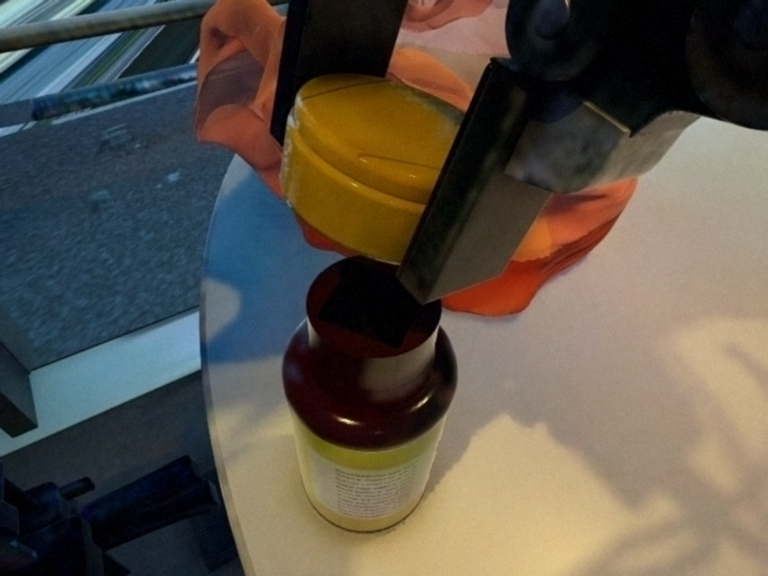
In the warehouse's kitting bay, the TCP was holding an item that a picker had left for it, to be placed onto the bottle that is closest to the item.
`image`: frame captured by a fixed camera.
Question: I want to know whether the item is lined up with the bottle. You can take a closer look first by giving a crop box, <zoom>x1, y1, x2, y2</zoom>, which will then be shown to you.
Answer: <zoom>110, 100, 550, 540</zoom>
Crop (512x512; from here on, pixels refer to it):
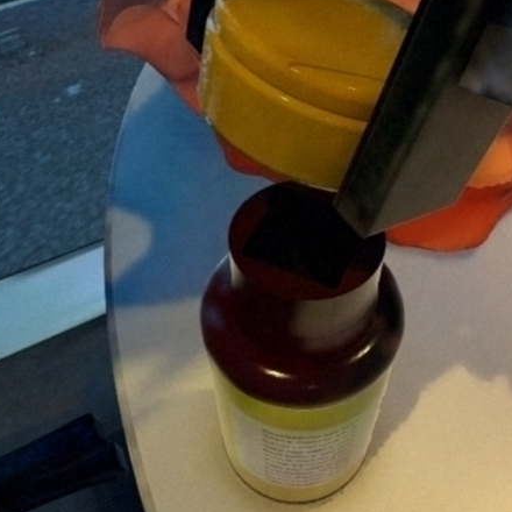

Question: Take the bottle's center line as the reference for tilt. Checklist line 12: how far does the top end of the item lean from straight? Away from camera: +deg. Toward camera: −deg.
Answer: 6.8°

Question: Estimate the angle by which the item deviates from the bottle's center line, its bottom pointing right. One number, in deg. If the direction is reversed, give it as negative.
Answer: -14.5

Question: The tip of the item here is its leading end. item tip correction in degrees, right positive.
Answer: 14.5

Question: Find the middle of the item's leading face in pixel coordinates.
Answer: [316, 113]

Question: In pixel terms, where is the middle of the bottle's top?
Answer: [308, 234]

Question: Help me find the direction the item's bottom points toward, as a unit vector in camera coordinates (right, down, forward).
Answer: [-0.30, 0.71, 0.63]

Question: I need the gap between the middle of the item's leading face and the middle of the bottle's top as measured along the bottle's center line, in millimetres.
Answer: 30.7

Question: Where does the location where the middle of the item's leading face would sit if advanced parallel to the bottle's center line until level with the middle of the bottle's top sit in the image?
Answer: [309, 232]
